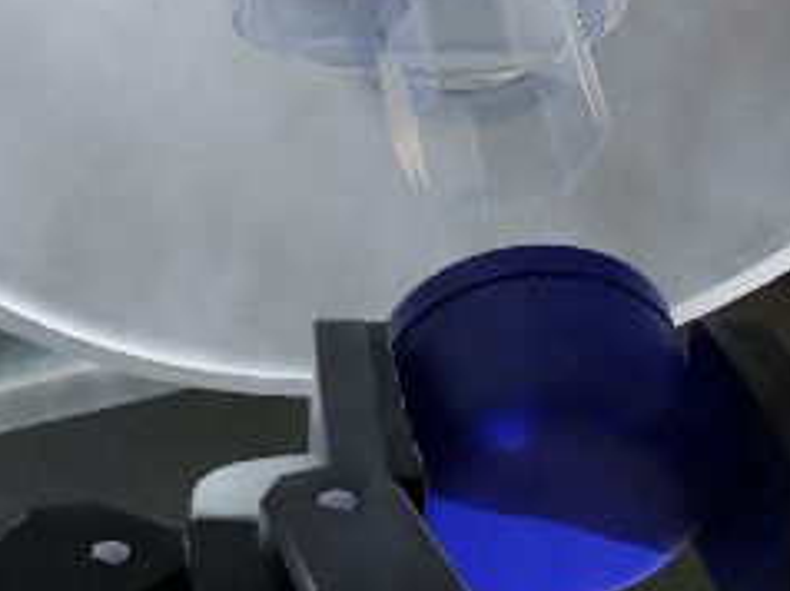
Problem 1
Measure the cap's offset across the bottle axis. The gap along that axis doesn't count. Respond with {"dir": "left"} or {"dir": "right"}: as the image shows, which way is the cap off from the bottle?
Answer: {"dir": "left"}

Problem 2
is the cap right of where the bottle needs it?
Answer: no

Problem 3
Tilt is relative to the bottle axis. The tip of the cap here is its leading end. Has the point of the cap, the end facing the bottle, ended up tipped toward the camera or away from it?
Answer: Away from it

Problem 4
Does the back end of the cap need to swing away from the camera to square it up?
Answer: Yes
